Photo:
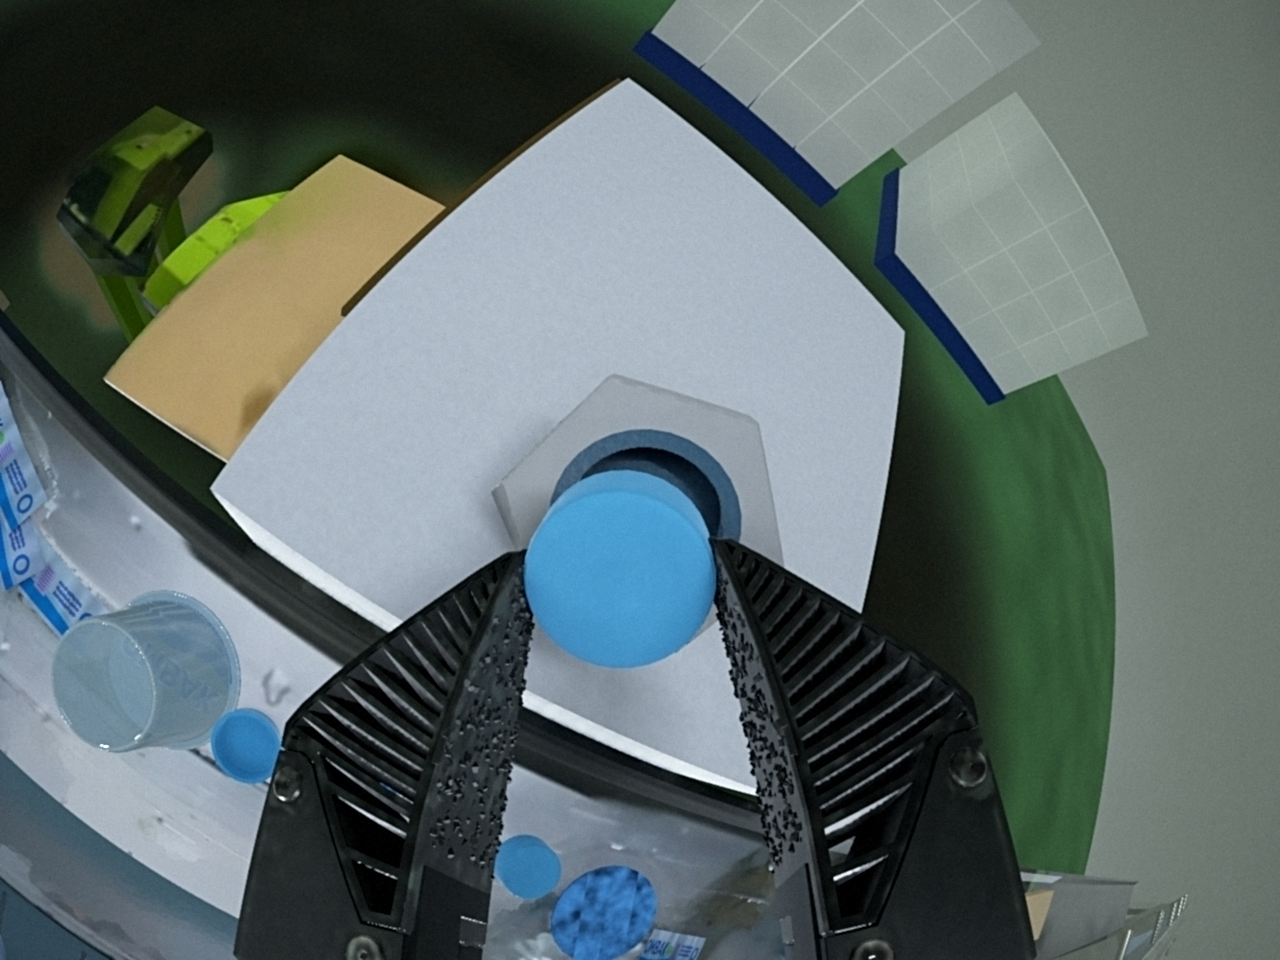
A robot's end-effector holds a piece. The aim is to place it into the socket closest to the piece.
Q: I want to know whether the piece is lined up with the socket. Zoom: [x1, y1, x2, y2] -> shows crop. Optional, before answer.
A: [460, 400, 790, 730]
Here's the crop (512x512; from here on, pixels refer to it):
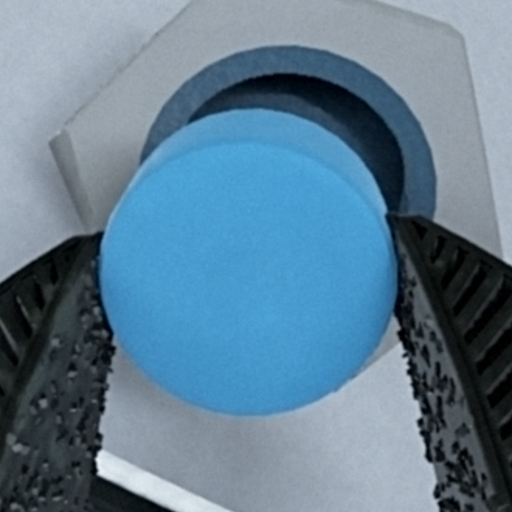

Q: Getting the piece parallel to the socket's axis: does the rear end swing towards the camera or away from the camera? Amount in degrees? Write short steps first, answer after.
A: Leading end at (253, 243)
10 mm back along its center line: (248, 270)
If it were straight, that would be at (246, 275)
The difference has a component of 5.7 px towards the camera
At about 8.12 px/mm, that's 5.7 / 8.12 = 0.7 mm
Its rear end leans asin(0.7 / 10) = 4° that way, so its leading end points away from the camera
=> away, 4°

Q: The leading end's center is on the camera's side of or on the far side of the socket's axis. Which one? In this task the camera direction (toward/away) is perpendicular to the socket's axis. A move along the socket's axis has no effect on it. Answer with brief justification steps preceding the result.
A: Leading end at (253, 243), socket at (286, 195)
Gap along the axis ≈ 28.9 mm
Pushed straight in, it lands at (269, 176)
Its miss has a component of 15.8 px towards the camera
Scale that way ≈ 6.11 px/mm
Offset = 15.8 / 6.11 = 2.6 mm
=> camera's side
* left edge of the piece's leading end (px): (121, 216)
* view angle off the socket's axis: 18°
